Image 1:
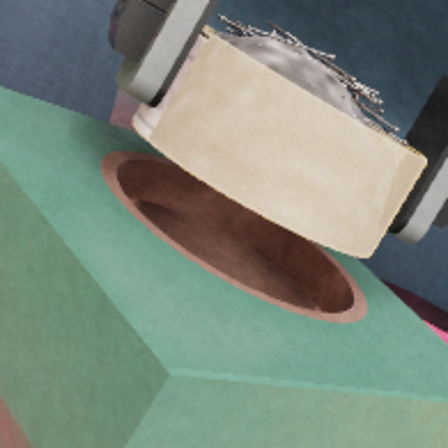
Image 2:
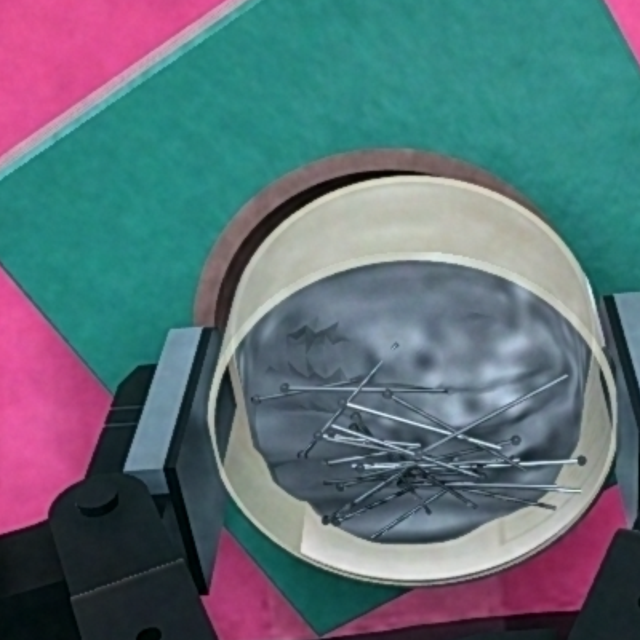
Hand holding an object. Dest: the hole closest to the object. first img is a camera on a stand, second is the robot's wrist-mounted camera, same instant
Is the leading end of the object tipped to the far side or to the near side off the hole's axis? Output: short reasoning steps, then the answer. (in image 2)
Leading end at (413, 344)
30 mm back along its center line: (413, 458)
If it were straight, that would be at (413, 437)
The difference has a component of 20.8 px to the far side
At about 6.28 px/mm, that's 20.8 / 6.28 = 3.3 mm
Its rear end leans asin(3.3 / 30) = 6° that way, so its leading end points to the near side
Answer: near side
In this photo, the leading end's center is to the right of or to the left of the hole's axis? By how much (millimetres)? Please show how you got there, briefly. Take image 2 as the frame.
Leading end at (413, 344), hole at (391, 341)
Gap along the axis ≈ 12.1 mm
Pushed straight in, it lands at (414, 313)
Its miss has a component of 21.9 px right
Scale that way ≈ 5.92 px/mm
Offset = 21.9 / 5.92 = 3.7 mm
Answer: 3.7 mm right
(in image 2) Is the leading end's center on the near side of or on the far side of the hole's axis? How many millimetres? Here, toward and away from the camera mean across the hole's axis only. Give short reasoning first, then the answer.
Image 2: leading end at (413, 344), hole at (391, 341)
Image 1: leading end at (254, 189), hole at (240, 233)
Let g be the gap along the axis, d the offset away from image 2's camera, and s the offset to the right in image 2
s ≈ 3.7 mm
In image 2 it looks 0.3 mm out along the axis: 0.43 g + 0.9 d - 0.02 s = 0.3
In image 1 it looks 9.9 mm out along the axis: 0.96 g + 0.28 d - 0.06 s = 9.9
Solving: g = 12.1 mm, d = -5.4 mm
Answer: 5.4 mm to the near side
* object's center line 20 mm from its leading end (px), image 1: (300, 109)
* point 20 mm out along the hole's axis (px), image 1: (286, 160)
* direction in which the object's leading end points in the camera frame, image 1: [-0.52, 0.85, 0.09]
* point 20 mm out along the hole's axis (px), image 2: (389, 396)
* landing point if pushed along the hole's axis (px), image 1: (226, 234)
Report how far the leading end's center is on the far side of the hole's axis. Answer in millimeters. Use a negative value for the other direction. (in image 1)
-6.0
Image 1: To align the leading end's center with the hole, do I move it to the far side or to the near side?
far side
